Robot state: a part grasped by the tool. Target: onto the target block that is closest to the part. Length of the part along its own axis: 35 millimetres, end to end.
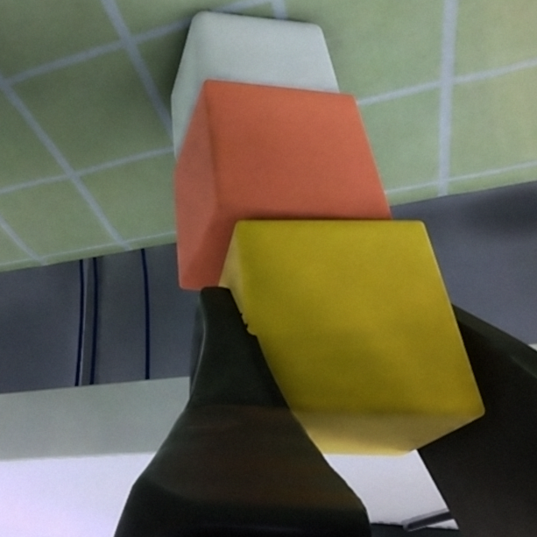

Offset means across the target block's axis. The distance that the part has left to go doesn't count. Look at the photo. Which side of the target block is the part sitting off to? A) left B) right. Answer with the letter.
B

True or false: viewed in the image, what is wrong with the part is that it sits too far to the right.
True

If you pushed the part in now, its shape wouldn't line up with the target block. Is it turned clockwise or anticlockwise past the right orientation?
It's turned anticlockwise past it.

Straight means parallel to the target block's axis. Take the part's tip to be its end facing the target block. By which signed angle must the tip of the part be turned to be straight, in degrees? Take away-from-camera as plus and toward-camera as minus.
+3°

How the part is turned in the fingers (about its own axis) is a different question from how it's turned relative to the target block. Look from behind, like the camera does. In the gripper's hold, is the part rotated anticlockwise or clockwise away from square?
It's rotated anticlockwise by 4 degrees.

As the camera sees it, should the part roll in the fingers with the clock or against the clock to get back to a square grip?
with the clock

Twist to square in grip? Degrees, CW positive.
+4°
